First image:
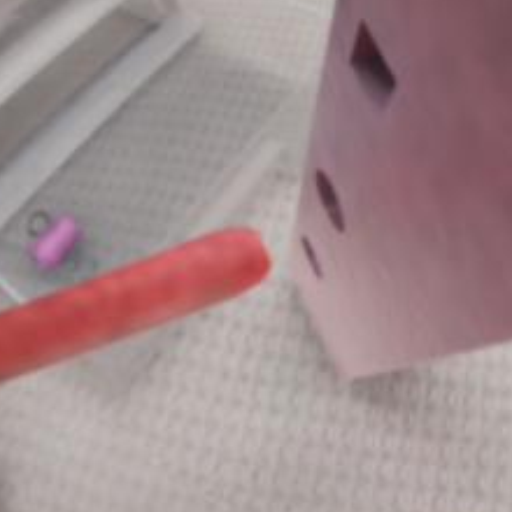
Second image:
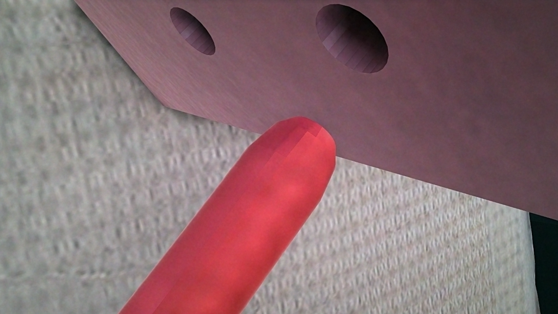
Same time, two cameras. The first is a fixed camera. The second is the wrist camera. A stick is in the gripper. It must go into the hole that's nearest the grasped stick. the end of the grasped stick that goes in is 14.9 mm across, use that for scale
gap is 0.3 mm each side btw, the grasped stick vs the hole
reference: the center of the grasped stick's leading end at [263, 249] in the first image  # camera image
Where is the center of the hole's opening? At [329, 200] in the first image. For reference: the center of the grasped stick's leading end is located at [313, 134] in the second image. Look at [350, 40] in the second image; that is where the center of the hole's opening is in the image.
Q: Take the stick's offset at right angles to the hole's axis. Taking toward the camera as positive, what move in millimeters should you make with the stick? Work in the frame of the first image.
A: -3.5 mm
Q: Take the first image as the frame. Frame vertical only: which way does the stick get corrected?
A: Toward the top
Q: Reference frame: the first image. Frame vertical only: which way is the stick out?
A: Toward the bottom
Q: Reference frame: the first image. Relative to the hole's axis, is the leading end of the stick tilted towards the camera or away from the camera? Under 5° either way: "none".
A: none
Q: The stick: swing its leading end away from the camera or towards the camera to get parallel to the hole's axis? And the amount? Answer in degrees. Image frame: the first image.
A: Towards, 2.5°
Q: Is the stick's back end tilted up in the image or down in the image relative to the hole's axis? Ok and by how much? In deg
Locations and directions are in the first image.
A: Up, 1.5°
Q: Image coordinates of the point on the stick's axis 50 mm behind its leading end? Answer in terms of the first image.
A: [47, 327]
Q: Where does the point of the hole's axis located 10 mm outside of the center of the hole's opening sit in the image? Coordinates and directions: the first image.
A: [288, 216]
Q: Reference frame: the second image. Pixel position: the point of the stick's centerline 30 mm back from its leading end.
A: [203, 278]
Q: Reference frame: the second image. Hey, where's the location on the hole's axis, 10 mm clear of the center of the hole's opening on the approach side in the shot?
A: [319, 77]
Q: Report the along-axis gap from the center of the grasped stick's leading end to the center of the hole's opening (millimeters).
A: 18.3 mm
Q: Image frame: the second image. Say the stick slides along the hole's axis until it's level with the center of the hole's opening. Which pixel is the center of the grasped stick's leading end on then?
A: [370, 64]
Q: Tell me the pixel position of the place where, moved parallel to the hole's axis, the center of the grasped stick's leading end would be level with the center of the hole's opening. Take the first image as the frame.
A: [340, 218]
